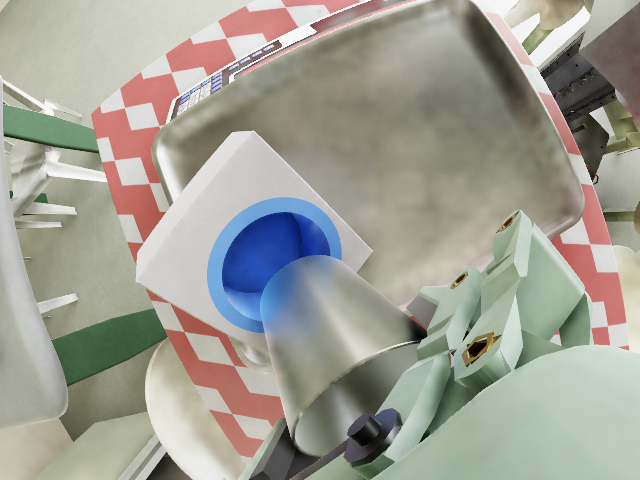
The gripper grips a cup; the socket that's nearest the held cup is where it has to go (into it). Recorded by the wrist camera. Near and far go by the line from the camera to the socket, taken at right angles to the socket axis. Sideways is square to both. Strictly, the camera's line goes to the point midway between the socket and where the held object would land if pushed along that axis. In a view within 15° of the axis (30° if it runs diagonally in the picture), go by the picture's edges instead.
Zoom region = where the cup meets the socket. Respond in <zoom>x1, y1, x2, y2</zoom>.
<zoom>180, 100, 560, 480</zoom>
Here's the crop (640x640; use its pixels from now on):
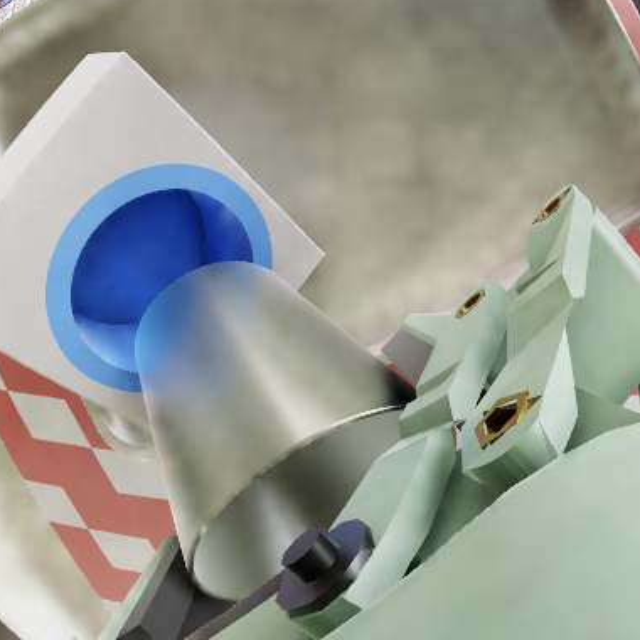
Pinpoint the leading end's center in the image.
[217, 336]
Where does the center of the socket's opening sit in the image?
[168, 286]
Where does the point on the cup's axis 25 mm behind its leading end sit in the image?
[248, 385]
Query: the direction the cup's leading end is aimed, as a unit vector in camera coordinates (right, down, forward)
[-0.37, -0.41, 0.83]
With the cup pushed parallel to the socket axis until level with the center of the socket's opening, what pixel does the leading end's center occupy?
[202, 321]
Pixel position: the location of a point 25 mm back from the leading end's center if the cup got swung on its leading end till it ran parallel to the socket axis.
[259, 374]
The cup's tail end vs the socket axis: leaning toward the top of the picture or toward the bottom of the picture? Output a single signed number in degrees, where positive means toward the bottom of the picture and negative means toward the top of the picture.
9.9
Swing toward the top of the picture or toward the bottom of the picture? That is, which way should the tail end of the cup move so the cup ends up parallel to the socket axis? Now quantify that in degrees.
9.9° up
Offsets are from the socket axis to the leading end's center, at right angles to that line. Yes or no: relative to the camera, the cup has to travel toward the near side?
Yes
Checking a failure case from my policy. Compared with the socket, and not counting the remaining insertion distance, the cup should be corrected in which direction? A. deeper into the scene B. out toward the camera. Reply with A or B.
B
